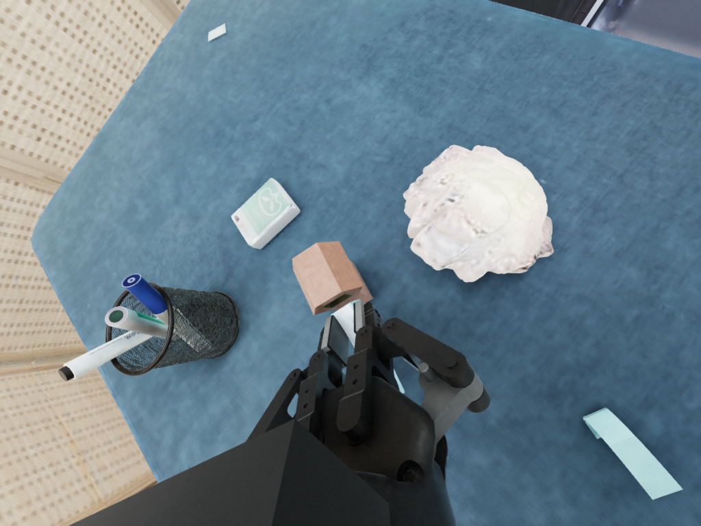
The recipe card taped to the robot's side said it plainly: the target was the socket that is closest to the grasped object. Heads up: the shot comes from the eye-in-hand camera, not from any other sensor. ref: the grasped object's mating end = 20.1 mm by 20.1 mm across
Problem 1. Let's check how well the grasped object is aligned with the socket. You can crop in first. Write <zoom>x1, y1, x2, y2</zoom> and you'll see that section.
<zoom>290, 250, 390, 350</zoom>
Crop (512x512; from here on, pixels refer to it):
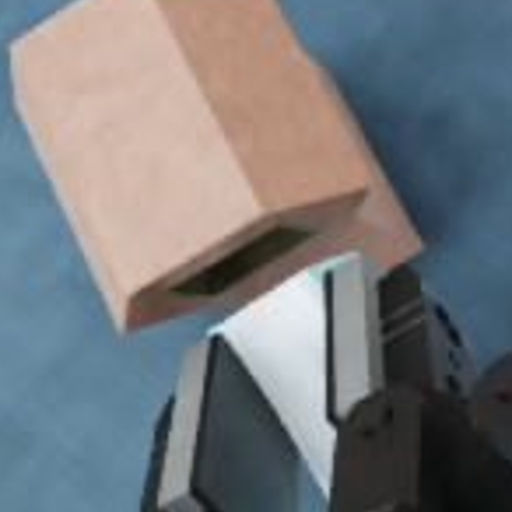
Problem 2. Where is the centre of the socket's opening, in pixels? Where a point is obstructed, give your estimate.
[245, 261]
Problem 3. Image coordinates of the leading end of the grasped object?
[285, 284]
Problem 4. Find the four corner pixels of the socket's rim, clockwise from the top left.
[165, 292], [277, 225], [319, 233], [215, 295]
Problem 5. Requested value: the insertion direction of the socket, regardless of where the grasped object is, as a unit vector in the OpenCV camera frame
[-0.45, -0.84, 0.31]
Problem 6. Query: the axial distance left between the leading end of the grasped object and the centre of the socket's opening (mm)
6.5
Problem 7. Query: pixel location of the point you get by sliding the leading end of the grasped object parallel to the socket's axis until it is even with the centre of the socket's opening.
[266, 248]
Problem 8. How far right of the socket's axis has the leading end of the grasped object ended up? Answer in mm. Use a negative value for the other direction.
+4.0
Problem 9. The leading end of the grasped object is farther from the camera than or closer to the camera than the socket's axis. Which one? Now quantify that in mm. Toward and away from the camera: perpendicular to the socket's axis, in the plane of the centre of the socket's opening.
Unclear from this view: probably between 8.0 mm closer and 3.0 mm farther. A closer look or another angle would help.
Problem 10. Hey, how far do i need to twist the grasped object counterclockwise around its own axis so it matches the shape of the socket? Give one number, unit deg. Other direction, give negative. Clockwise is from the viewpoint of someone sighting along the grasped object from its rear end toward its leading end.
-13
